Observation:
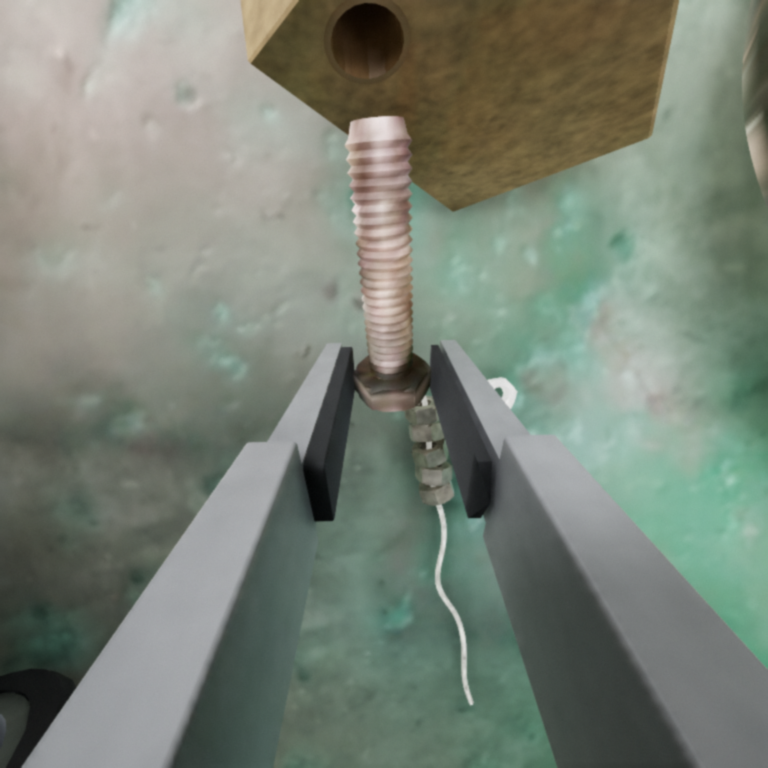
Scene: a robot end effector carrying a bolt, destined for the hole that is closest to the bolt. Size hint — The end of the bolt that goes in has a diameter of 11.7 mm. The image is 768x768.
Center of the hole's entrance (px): (367, 45)
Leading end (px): (376, 120)
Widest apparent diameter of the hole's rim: 76 px
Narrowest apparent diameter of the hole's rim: 72 px
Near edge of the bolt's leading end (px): (376, 116)
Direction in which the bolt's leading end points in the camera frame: [-0.06, -0.80, -0.60]
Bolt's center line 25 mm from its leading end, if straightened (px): (388, 275)
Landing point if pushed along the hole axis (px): (369, 22)
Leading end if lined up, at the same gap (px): (374, 135)
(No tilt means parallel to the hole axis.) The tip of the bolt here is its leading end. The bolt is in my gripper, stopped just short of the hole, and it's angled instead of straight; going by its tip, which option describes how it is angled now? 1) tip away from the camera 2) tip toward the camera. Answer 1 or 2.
2
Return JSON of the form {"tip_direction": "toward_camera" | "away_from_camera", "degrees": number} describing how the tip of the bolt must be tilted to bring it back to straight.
{"tip_direction": "away_from_camera", "degrees": 30}
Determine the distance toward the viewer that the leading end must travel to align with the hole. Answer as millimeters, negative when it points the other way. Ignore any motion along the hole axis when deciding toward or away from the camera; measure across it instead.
-3.5
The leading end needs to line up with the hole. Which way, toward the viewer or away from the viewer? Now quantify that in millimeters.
3.5 mm away
